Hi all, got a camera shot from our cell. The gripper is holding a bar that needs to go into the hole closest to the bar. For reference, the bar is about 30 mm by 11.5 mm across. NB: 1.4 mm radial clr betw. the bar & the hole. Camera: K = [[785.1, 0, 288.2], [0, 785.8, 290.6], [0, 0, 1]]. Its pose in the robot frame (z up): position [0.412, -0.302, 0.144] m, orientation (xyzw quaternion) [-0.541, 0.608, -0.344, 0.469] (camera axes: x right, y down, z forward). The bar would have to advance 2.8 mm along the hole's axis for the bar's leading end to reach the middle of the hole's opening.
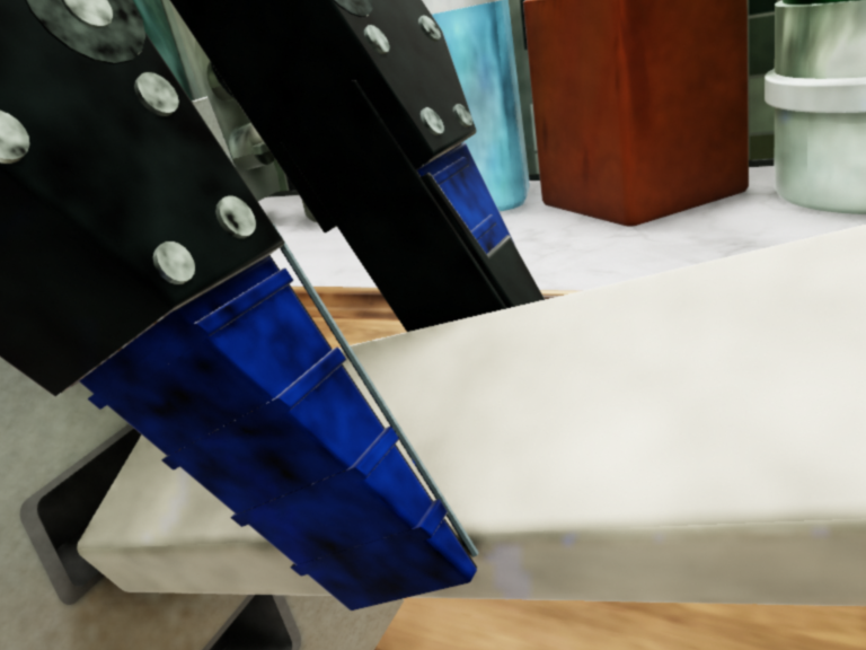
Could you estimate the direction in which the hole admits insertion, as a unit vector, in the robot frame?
[0.50, 0.84, -0.20]
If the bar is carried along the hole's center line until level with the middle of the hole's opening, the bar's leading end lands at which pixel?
[135, 484]
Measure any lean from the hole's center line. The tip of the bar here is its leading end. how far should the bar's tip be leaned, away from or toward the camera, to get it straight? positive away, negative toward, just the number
-3°
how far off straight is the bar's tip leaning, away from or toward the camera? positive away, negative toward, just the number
+3°
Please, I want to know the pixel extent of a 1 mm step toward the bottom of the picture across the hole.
6.7
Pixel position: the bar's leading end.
[147, 483]
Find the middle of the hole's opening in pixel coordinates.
[135, 482]
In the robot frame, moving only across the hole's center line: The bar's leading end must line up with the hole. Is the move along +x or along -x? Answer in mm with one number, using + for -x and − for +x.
-0.2
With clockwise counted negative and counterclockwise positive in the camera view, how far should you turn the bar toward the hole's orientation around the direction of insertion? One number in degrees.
-21°
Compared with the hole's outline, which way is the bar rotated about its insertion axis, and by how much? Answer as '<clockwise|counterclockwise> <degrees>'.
counterclockwise 21
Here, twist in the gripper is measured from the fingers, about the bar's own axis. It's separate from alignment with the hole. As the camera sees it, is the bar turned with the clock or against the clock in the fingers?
against
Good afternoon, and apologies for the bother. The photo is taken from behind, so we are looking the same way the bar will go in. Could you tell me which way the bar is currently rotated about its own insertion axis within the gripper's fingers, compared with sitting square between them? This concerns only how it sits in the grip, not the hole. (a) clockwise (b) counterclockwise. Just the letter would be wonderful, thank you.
b
